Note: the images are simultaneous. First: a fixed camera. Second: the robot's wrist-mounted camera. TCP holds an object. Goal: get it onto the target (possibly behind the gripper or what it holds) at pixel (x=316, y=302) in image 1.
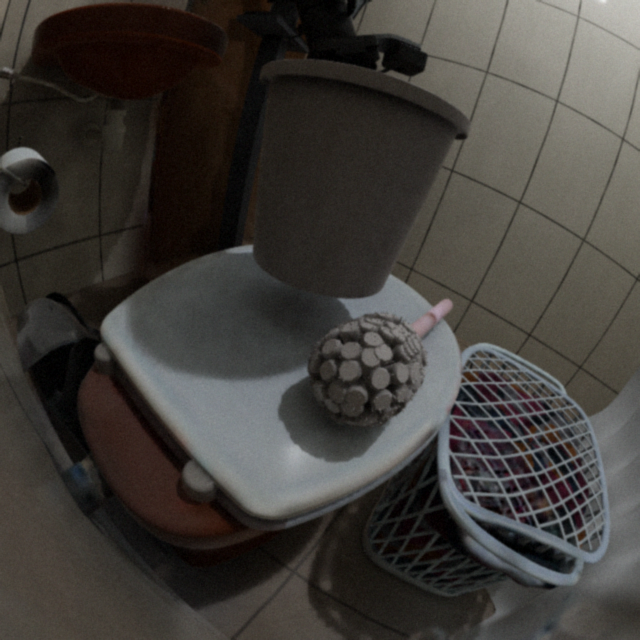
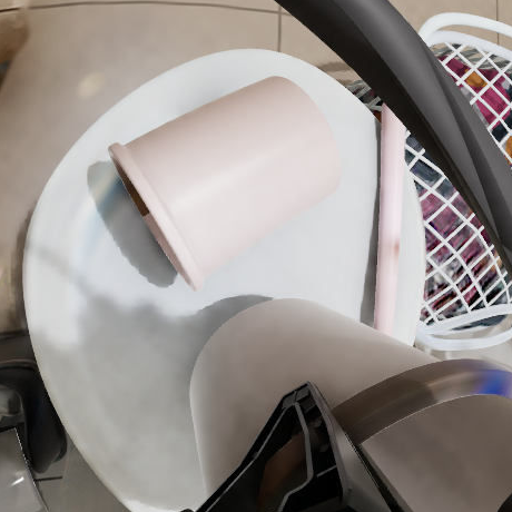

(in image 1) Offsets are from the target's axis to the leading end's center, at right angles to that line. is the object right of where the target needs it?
no
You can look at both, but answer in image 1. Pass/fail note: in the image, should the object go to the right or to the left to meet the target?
To the right
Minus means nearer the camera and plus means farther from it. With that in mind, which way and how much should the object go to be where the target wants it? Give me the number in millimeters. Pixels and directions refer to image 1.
+18.1 mm
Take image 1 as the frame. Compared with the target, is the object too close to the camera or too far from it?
Too close
